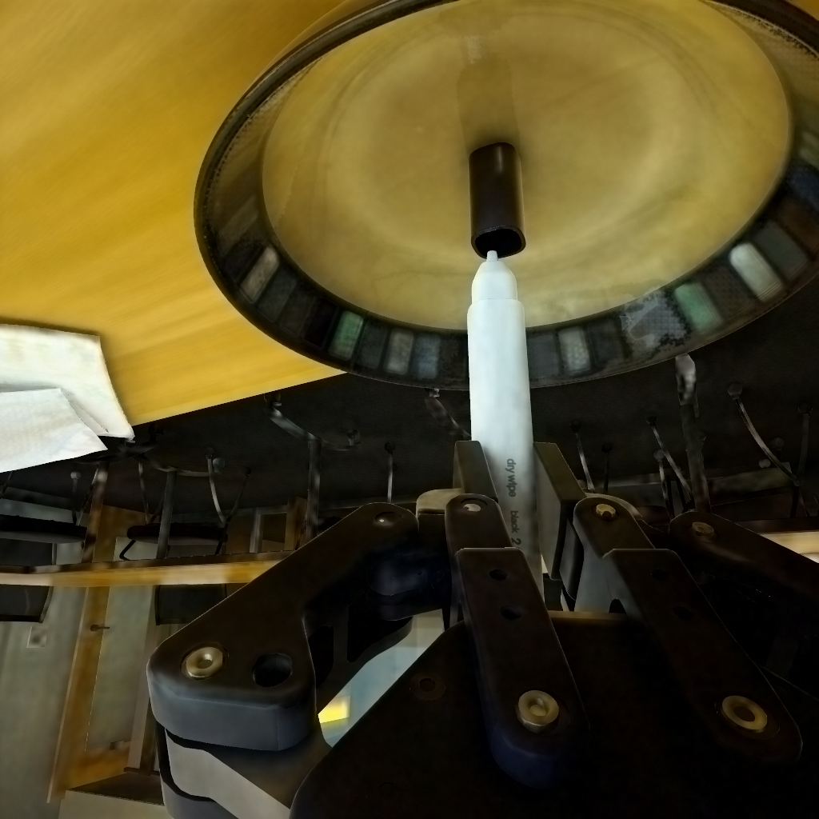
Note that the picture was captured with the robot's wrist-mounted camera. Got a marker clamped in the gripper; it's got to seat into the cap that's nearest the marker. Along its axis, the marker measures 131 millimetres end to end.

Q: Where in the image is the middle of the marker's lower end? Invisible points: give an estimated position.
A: (491, 252)
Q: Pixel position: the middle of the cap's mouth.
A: (498, 243)
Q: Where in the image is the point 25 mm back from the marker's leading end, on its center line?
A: (495, 313)
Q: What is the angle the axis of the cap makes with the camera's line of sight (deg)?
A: 55
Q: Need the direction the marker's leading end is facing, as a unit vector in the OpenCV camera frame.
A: [0.01, -0.92, 0.40]
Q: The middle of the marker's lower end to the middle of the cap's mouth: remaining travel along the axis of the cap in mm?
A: 1.8 mm
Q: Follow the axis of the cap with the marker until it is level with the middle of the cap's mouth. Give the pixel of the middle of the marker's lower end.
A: (491, 247)
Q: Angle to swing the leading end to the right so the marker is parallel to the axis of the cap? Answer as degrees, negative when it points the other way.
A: 0
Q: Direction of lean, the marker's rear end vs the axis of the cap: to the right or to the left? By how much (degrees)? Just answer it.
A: 0 degrees
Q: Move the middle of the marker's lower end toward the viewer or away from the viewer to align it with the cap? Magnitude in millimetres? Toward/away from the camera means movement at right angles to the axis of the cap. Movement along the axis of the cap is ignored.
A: 2.0 mm toward
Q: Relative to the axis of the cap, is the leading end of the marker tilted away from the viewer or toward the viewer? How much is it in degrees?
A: 4 degrees away
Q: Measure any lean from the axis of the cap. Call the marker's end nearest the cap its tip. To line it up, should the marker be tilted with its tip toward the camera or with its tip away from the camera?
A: Tilt it 4° with its tip toward the camera.
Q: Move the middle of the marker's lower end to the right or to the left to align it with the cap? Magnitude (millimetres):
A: 2.4 mm right
